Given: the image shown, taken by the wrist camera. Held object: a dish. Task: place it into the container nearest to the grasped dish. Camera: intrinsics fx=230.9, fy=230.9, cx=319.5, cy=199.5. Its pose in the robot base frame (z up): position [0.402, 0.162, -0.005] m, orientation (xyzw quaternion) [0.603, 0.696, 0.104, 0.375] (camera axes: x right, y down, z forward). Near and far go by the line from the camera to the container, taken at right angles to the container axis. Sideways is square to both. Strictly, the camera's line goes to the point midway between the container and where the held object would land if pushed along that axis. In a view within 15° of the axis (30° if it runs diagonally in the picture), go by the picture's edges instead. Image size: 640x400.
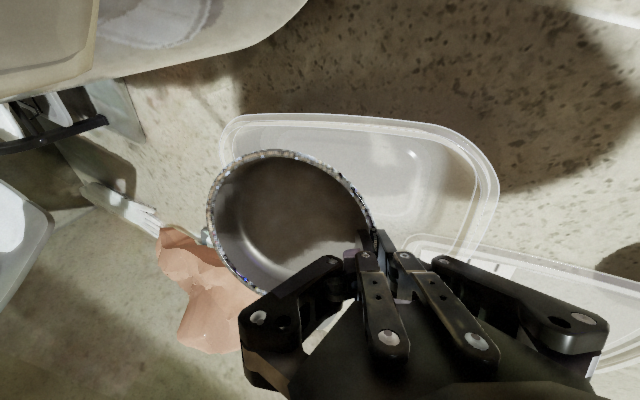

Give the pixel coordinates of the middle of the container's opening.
(328, 204)
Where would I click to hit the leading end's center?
(297, 223)
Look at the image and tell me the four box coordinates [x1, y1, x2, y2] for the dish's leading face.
[238, 159, 363, 275]
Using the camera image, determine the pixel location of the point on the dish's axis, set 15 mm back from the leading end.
(290, 232)
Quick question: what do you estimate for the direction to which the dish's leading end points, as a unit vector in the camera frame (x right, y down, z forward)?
[0.25, -0.38, 0.89]
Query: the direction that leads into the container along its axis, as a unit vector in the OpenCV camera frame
[0.40, -0.60, 0.70]
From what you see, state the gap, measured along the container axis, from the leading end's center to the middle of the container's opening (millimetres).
32.7
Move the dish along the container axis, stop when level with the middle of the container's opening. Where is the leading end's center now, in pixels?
(313, 200)
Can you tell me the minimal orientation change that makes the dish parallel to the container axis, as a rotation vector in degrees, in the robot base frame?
[8, 17, 0]
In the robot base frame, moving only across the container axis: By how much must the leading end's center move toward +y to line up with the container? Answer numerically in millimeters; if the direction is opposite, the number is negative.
15.3
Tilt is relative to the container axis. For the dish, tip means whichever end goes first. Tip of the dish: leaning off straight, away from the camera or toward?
Away
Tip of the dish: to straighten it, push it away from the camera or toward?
Toward
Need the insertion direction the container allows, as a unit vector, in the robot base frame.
[0.00, 0.00, -1.00]
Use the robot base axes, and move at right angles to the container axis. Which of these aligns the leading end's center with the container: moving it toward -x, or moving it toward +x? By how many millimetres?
0.4 mm +x
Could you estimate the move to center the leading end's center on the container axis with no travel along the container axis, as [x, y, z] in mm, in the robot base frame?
[0.4, 15.3, 0.0]
